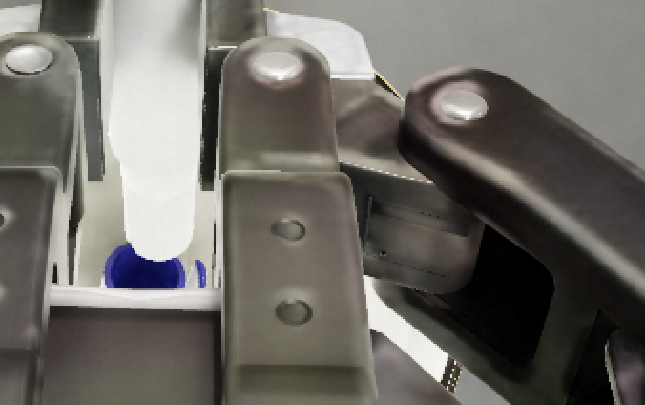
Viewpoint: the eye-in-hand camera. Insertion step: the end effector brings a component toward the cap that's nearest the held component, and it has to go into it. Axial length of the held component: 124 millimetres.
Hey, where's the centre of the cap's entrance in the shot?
(144, 275)
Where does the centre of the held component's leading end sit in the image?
(159, 231)
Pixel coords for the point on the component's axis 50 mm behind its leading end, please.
(157, 55)
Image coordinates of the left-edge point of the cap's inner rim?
(111, 266)
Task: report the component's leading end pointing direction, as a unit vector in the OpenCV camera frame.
[0.05, 0.50, 0.87]
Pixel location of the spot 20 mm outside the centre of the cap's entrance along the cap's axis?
(159, 221)
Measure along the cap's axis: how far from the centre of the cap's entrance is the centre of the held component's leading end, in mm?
20 mm
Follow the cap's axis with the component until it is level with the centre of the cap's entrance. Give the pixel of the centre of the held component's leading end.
(145, 284)
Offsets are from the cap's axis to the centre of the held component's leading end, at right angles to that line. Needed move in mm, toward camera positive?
-2 mm
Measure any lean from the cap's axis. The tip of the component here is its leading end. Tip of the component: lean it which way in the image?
Left
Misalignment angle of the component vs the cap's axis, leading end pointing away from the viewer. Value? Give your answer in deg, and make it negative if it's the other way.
3
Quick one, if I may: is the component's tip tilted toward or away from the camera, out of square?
Away
